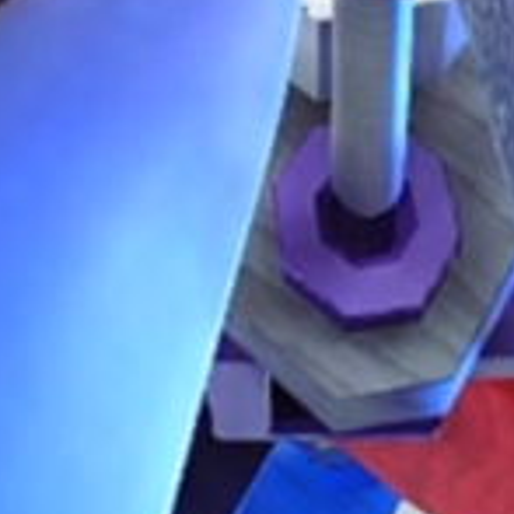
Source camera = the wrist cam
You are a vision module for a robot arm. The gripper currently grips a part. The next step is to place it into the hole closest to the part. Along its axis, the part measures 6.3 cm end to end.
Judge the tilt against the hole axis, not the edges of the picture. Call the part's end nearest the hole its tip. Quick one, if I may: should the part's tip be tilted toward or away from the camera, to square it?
Away
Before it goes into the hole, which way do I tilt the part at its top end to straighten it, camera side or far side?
Camera side
